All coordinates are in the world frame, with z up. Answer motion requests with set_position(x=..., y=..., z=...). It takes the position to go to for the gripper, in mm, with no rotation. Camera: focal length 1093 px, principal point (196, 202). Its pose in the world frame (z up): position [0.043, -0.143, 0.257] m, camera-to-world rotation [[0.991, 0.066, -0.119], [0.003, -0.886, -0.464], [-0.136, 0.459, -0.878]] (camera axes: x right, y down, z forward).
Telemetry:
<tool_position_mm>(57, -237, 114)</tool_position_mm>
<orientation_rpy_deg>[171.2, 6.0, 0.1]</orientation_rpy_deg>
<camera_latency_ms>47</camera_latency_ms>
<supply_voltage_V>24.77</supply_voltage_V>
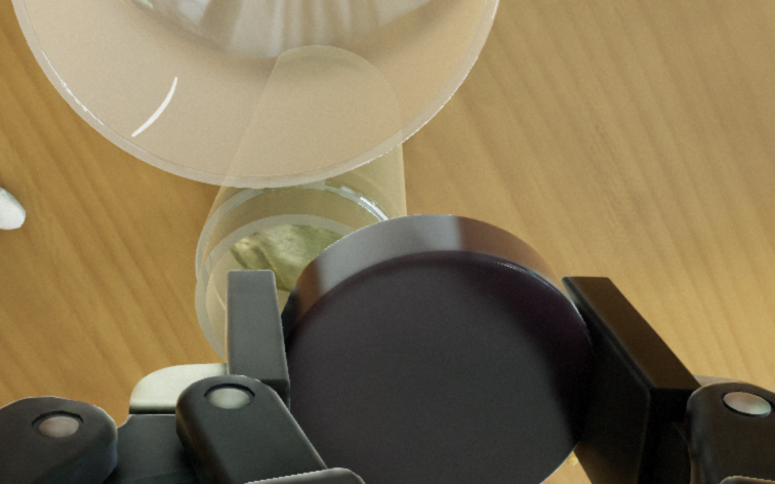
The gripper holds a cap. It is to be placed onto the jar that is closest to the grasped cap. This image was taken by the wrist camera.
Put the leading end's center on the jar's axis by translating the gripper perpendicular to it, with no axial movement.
set_position(x=38, y=-254, z=114)

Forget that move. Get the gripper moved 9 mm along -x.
set_position(x=48, y=-237, z=114)
